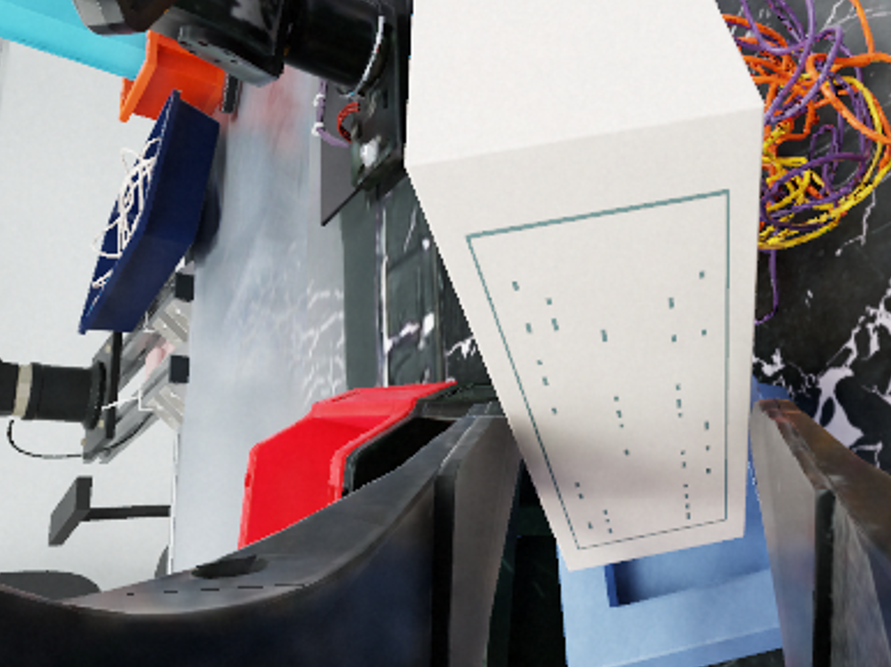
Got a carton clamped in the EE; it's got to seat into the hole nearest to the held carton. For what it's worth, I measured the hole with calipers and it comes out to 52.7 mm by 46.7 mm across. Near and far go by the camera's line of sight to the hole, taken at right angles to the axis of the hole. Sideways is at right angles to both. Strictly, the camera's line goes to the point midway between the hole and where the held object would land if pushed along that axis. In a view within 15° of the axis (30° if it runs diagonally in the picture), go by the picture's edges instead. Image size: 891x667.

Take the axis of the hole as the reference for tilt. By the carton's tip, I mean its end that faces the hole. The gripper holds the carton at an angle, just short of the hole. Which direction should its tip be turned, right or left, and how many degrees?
Right, 8 degrees

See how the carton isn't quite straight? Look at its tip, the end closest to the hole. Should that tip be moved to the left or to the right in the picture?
Right

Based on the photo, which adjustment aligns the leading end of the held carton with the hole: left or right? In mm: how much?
4.9 mm right
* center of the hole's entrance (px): [675, 500]
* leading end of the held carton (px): [640, 467]
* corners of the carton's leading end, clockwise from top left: [549, 406], [701, 378], [744, 537], [567, 572]
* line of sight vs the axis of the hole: 28°
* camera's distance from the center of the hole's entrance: 22.2 cm
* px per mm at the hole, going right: 3.5
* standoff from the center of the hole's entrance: 22.5 mm
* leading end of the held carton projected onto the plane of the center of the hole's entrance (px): [658, 504]
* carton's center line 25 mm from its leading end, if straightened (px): [616, 418]
